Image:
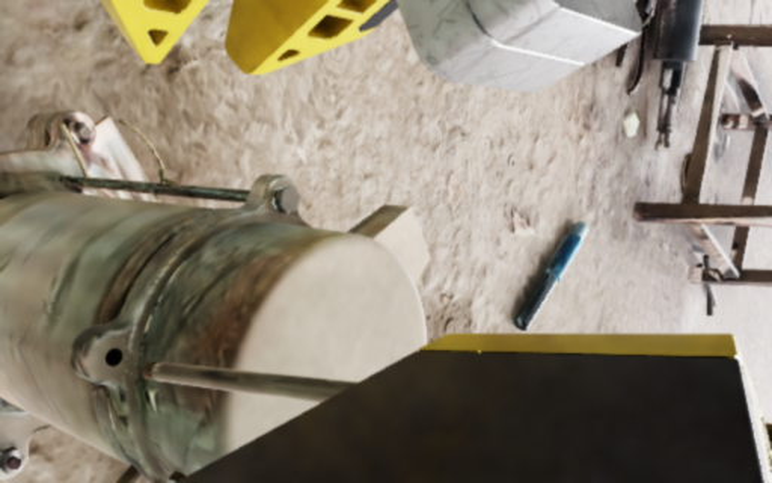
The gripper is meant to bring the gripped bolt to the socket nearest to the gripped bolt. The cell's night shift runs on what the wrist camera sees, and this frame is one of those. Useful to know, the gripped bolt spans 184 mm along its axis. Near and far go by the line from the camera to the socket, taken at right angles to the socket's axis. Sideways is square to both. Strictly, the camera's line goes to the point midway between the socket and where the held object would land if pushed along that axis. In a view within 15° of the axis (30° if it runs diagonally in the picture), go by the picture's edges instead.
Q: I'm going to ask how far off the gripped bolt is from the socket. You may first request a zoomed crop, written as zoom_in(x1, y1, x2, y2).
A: zoom_in(90, 280, 250, 440)
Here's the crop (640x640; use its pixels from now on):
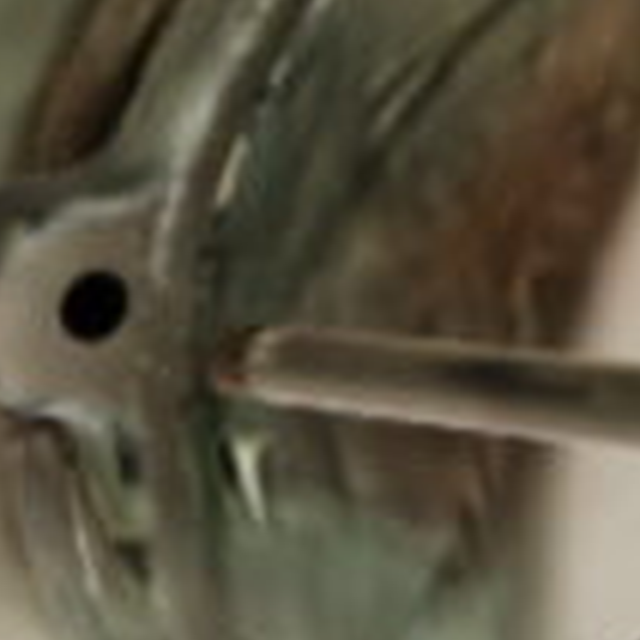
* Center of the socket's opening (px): (94, 305)
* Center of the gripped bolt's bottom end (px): (233, 357)
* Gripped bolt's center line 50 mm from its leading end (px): (597, 402)
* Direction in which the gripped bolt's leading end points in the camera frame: [-0.68, 0.07, 0.73]
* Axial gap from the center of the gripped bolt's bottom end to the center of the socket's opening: 21.9 mm
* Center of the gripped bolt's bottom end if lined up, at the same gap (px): (252, 362)
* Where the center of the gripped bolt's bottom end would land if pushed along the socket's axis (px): (75, 300)
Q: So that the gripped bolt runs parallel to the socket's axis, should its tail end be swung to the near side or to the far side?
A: Far side
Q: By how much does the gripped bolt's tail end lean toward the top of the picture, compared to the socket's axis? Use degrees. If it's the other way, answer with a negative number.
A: 6
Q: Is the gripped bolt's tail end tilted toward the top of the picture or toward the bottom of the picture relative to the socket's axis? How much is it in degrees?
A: Up, 6°
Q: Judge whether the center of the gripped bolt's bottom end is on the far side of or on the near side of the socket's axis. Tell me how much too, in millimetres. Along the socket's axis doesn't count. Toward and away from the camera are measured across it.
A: Near side, 1.8 mm
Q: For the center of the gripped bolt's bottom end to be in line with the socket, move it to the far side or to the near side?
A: Far side
